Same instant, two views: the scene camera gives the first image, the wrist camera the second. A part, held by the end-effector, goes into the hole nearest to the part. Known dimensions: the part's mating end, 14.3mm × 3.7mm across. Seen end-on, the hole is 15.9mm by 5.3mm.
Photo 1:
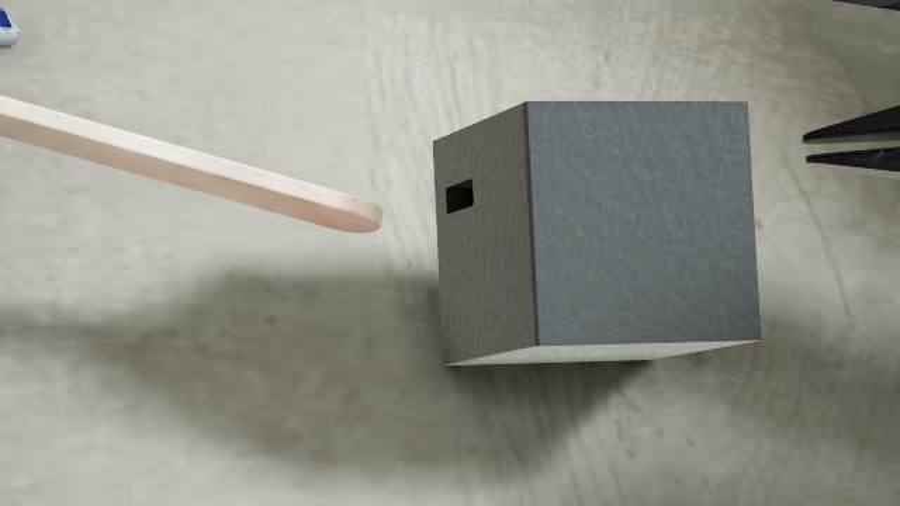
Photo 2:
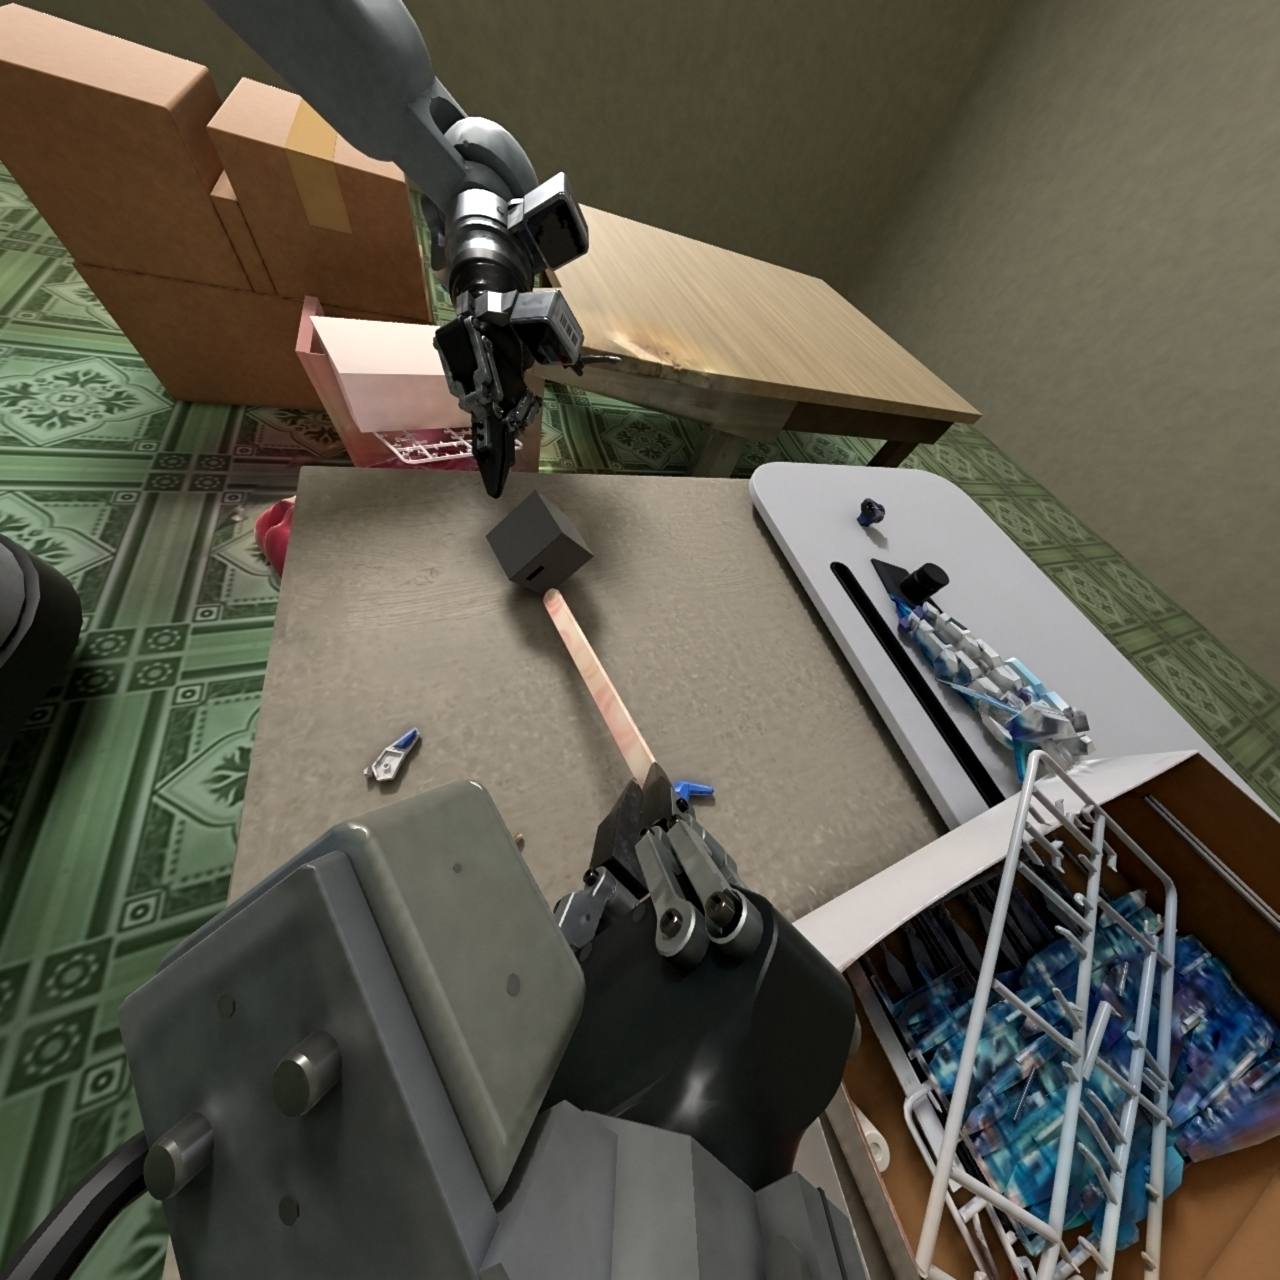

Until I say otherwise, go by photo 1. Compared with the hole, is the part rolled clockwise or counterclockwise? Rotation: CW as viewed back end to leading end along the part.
Counterclockwise
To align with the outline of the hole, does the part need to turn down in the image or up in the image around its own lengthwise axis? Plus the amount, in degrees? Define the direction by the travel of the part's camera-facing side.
Down, 5°
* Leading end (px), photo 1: (378, 222)
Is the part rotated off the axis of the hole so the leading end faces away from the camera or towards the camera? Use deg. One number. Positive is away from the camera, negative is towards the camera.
3
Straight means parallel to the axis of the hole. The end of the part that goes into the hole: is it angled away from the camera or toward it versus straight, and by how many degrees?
Away from the camera, 3°
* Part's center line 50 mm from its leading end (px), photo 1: (140, 155)
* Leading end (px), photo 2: (548, 592)
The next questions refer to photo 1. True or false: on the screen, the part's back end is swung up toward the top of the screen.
True
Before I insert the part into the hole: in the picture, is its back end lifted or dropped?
Lifted
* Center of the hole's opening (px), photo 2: (535, 573)
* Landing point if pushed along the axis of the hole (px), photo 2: (539, 575)
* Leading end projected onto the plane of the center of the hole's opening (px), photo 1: (460, 221)
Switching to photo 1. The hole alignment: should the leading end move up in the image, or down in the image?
Up
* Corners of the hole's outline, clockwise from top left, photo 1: (445, 188), (472, 178), (473, 205), (446, 214)
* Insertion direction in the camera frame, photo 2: [-0.51, -0.79, 0.33]
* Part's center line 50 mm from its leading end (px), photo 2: (573, 637)
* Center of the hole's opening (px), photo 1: (459, 196)
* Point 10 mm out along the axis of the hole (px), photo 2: (541, 583)
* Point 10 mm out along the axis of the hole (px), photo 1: (411, 197)
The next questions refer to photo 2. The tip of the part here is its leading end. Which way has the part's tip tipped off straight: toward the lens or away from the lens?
Away from the lens, by 16°.
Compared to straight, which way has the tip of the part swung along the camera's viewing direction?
Away from the camera
